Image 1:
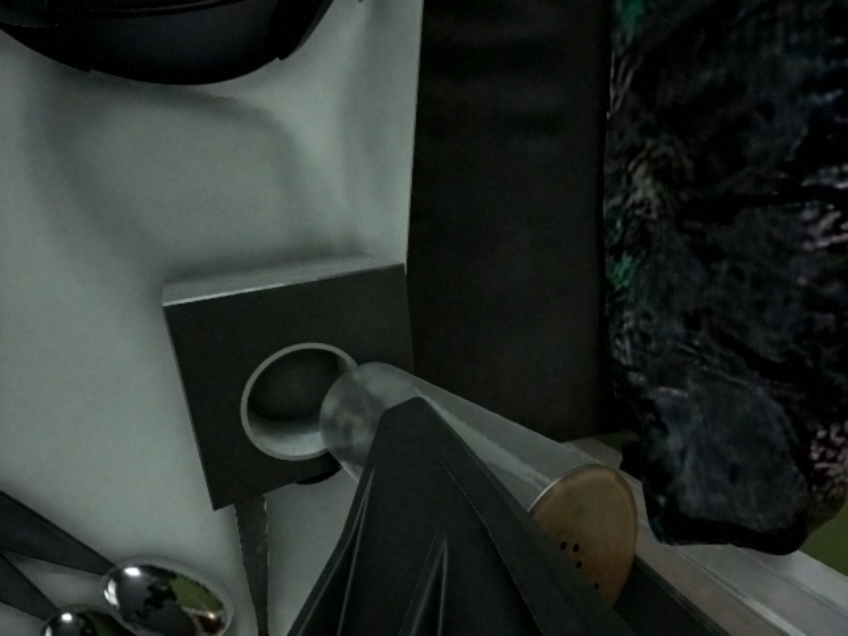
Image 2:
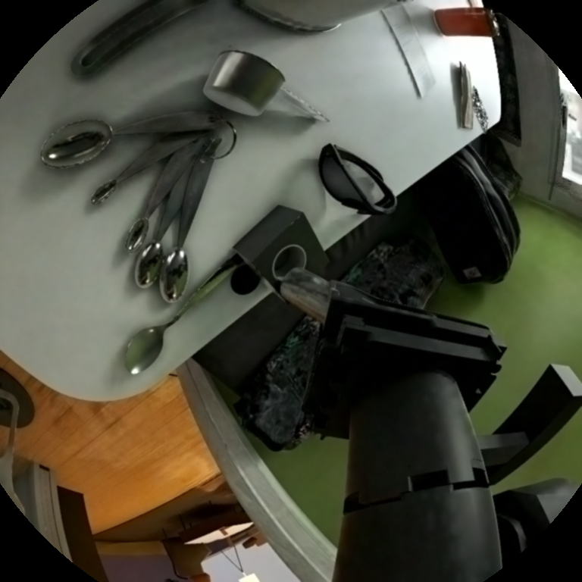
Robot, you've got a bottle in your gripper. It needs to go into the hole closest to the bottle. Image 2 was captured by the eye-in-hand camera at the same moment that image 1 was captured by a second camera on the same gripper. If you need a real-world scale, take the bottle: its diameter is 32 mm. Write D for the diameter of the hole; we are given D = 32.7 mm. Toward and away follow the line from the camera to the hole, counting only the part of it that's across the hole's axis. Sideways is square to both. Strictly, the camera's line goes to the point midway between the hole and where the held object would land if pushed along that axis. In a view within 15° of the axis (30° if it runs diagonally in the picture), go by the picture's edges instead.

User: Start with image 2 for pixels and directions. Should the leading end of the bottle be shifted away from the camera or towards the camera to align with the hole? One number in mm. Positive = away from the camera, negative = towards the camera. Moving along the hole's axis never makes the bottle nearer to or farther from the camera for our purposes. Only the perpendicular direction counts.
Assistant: -14.9
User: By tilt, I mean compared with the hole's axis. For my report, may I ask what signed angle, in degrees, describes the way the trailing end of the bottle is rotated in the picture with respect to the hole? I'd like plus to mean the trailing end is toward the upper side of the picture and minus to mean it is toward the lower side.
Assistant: +3.5°
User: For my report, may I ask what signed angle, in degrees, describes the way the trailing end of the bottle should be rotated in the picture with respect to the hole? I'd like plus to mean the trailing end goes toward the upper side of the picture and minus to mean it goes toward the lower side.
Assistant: -3.5°
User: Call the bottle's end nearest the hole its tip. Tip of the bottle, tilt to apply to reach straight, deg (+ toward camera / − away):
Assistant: -5.4°
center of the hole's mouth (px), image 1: [307, 402]
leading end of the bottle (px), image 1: [370, 414]
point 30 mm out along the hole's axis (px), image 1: [337, 451]
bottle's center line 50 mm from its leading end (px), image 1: [468, 485]
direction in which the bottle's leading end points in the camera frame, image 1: [-0.51, -0.12, 0.85]
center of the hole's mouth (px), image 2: [290, 264]
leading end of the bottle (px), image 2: [294, 283]
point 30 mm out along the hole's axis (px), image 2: [312, 278]
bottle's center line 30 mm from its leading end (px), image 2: [318, 298]
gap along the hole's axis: 2.6 mm
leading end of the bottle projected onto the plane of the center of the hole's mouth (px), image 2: [292, 282]
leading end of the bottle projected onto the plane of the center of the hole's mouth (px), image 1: [367, 410]
